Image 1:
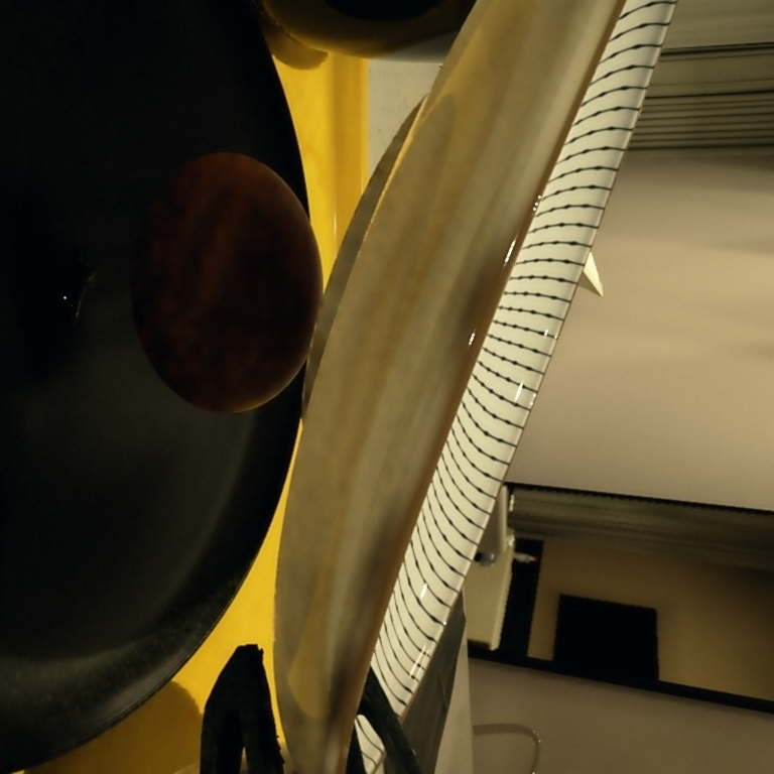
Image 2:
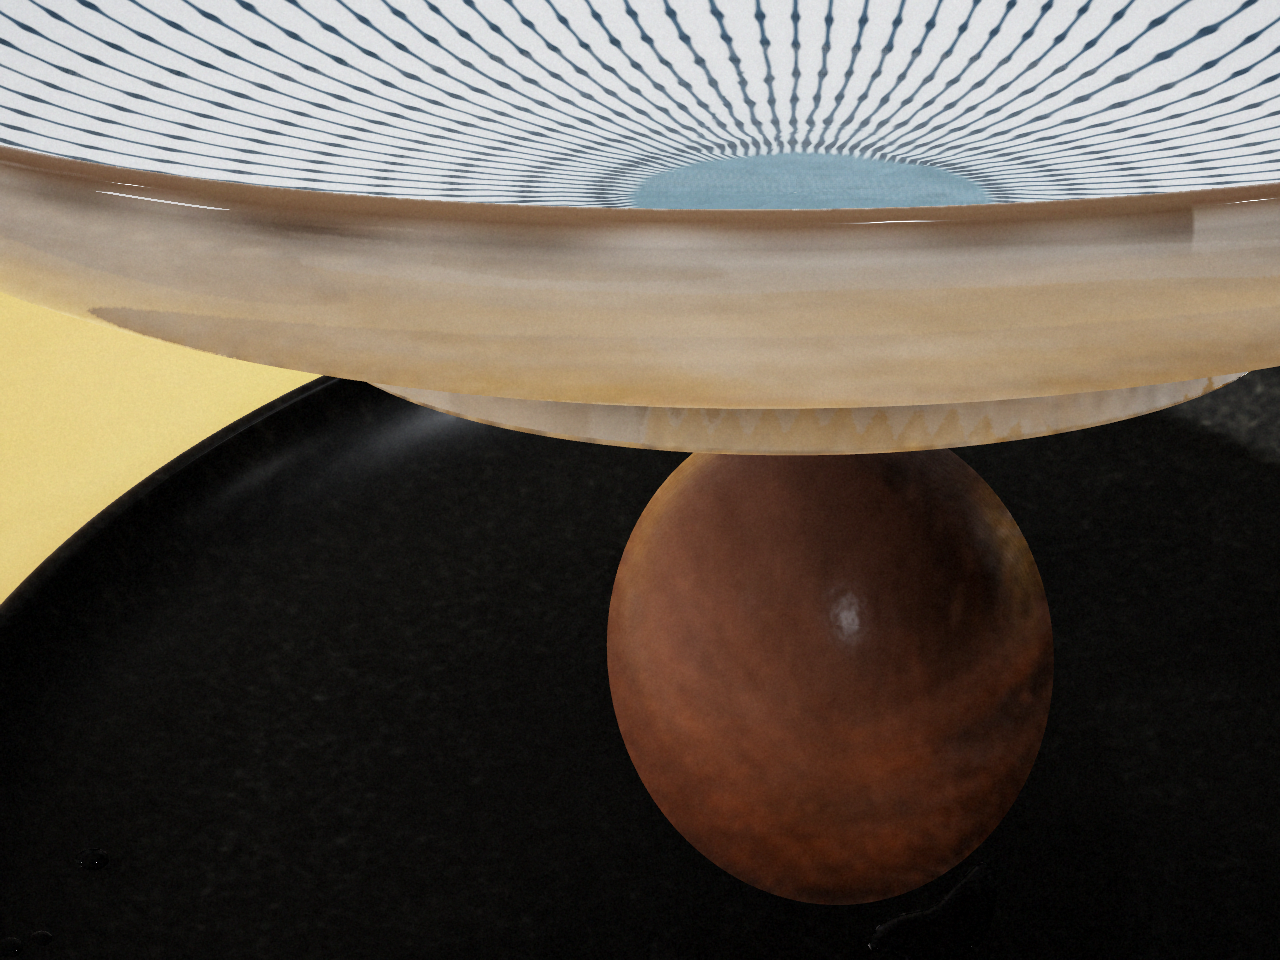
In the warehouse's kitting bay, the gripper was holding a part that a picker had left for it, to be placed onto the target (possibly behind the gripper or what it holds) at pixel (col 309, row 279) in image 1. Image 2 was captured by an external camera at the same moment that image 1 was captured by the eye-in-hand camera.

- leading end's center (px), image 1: (400, 287)
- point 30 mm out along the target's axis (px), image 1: (441, 283)
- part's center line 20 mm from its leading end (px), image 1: (488, 317)
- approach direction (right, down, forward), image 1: [-0.95, -0.07, 0.29]
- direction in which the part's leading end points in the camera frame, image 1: [-0.91, -0.35, 0.24]
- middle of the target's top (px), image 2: (820, 498)
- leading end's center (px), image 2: (794, 301)
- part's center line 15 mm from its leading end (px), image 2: (797, 136)
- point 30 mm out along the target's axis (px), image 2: (806, 218)
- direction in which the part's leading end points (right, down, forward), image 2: [0.00, 0.94, 0.34]
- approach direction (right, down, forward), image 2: [0.07, 0.81, 0.59]
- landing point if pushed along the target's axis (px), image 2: (804, 489)
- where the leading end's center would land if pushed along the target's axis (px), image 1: (312, 284)

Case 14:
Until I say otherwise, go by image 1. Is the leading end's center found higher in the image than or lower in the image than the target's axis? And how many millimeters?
1.1 mm lower

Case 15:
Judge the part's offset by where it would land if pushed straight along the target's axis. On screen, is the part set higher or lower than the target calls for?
lower

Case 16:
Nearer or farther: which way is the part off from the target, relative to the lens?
Farther

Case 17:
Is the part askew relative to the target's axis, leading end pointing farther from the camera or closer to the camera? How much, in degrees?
0.1 deg closer
